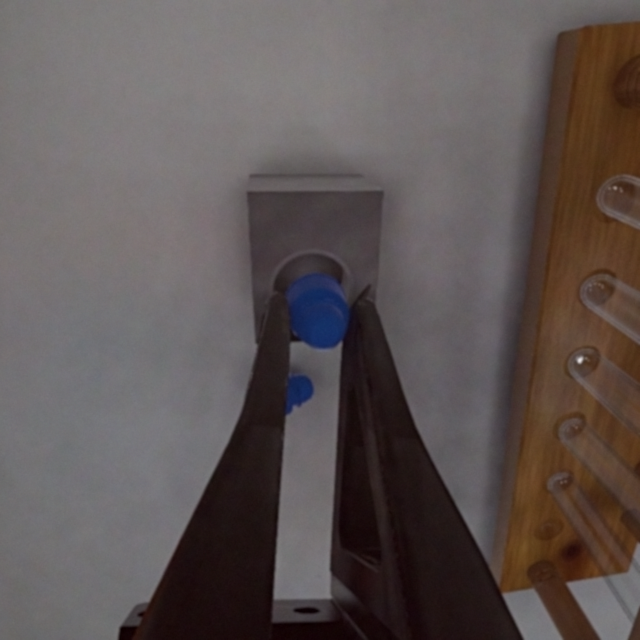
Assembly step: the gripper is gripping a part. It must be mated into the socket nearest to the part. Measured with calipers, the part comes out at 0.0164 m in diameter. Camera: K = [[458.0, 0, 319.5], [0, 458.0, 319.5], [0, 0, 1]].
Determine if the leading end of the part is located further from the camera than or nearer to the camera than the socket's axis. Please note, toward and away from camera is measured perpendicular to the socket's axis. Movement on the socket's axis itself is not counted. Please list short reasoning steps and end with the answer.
Leading end at (315, 302), socket at (311, 290)
Gap along the axis ≈ 4.1 mm
Pushed straight in, it lands at (313, 296)
Its miss has a component of 6.3 px further from the camera
Scale that way ≈ 3.36 px/mm
Offset = 6.3 / 3.36 = 1.9 mm
=> further
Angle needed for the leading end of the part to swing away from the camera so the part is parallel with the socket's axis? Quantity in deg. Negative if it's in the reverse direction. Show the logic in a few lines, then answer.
If it were straight, the part would be seen about 24° from end-on
It's seen about 23° from end-on
Its rear end leans 24 - 23 = 1° nearer to the camera, so its leading end points further from the camera
=> -1
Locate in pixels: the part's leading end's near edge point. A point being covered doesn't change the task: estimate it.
(307, 274)
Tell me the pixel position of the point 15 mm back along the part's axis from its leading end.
(322, 326)
